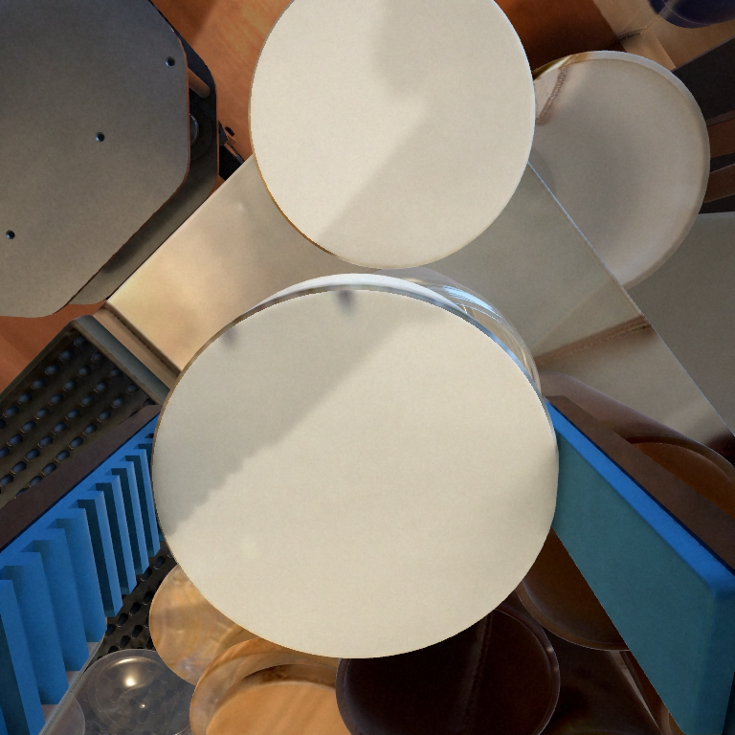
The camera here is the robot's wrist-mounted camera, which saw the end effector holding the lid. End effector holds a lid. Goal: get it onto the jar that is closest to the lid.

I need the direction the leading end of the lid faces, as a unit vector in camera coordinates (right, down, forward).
[0.00, -0.25, 0.97]

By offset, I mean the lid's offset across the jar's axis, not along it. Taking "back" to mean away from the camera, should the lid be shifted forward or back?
back

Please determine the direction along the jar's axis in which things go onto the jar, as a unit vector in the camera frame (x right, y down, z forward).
[0.00, -0.26, 0.97]

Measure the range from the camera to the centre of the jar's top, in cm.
12.9 cm

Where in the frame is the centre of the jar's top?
(431,411)

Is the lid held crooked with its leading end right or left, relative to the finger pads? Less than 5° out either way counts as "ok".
ok

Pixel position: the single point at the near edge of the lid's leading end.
(323,276)

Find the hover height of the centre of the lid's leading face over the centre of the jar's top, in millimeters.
31

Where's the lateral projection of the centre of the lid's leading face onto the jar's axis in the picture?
(452,467)

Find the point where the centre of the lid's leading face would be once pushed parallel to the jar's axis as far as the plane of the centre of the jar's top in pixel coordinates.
(359,388)

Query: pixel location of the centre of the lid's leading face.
(357,438)

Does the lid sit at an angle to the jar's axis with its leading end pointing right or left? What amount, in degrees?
0°

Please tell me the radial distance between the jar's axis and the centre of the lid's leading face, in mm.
19

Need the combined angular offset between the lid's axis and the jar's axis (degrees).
0
